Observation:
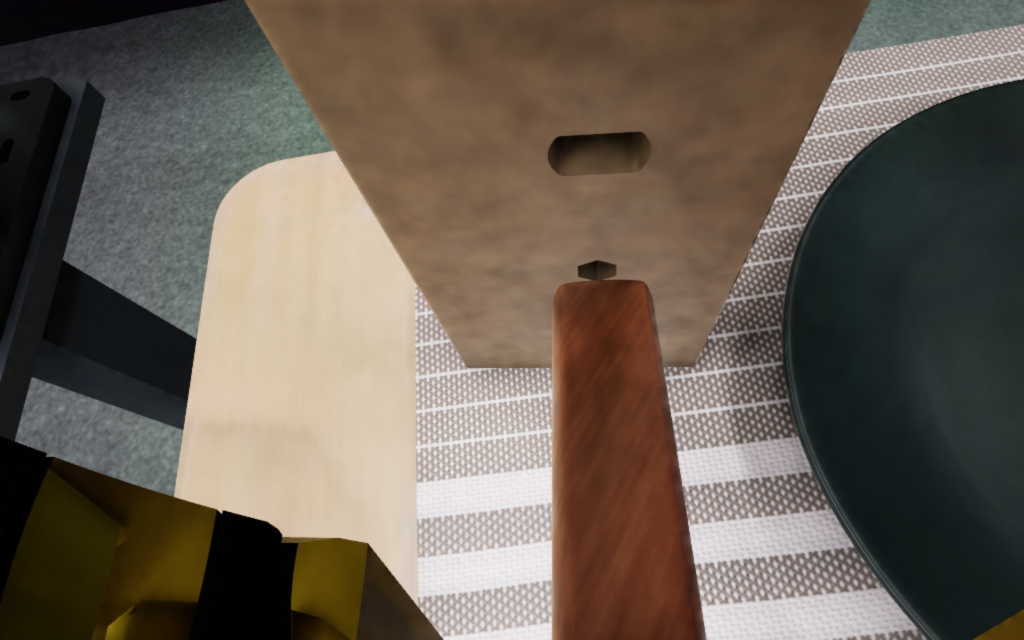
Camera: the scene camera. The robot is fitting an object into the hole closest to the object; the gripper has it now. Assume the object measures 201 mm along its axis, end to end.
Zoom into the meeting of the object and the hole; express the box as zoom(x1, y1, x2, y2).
zoom(280, 70, 850, 640)
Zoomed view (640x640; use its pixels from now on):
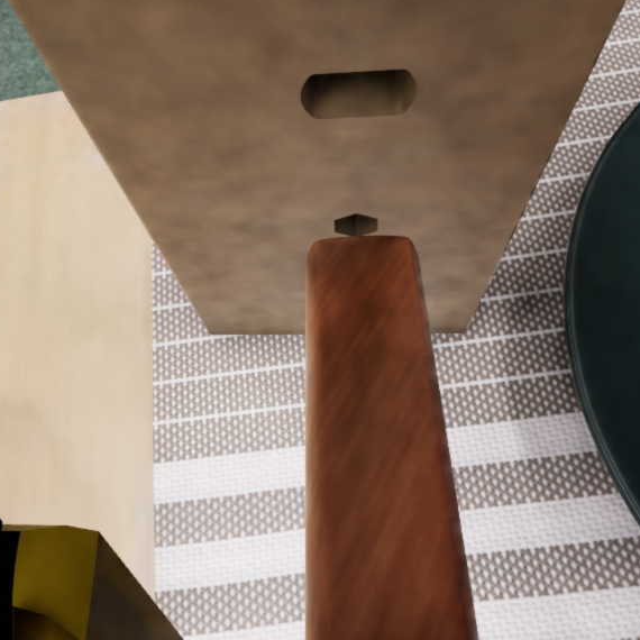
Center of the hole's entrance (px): [358, 95]
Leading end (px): [360, 253]
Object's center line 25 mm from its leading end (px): [370, 377]
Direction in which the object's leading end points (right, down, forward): [0.07, -0.63, 0.77]
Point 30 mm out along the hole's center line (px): [363, 273]
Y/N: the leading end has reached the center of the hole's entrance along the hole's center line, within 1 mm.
No
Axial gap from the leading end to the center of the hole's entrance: 22.8 mm
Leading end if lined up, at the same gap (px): [361, 226]
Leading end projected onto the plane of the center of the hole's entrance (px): [357, 130]
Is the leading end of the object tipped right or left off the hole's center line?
Left
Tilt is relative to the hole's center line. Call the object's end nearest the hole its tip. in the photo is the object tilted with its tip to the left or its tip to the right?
left
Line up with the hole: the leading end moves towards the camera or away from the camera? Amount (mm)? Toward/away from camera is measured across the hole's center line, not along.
8.7 mm towards
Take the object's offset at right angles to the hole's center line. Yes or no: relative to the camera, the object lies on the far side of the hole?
Yes
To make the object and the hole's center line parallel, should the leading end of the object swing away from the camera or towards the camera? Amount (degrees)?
27° towards
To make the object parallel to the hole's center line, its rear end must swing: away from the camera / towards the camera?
Away
